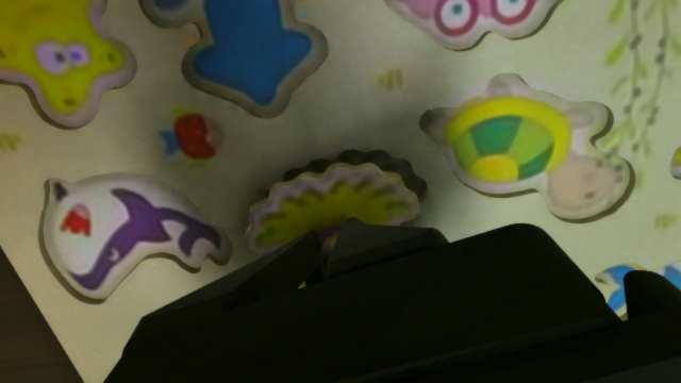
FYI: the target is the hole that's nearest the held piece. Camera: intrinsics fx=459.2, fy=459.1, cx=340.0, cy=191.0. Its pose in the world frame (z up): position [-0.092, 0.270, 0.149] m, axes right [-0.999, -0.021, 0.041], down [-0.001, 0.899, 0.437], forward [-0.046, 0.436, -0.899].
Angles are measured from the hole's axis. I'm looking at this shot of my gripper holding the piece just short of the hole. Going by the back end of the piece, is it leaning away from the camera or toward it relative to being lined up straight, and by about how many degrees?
Away from the camera, 4°
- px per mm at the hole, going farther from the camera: 2.4
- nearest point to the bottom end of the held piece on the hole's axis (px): (347, 232)
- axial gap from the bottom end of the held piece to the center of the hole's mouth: 0.70 cm
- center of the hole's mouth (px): (345, 221)

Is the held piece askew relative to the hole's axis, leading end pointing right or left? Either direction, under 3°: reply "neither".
neither
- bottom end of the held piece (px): (335, 234)

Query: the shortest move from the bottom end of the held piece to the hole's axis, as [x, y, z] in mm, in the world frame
[-4.0, -0.8, 0.0]
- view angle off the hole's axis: 30°
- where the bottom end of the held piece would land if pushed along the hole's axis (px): (334, 223)

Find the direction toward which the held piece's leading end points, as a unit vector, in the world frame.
[0.02, -0.07, -1.00]
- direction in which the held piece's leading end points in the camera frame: [-0.06, -0.50, 0.86]

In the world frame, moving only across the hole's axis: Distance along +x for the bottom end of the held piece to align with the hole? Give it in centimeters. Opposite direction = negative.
-0.40

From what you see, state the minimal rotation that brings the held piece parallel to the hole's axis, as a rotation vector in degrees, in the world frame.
[4, 1, 0]
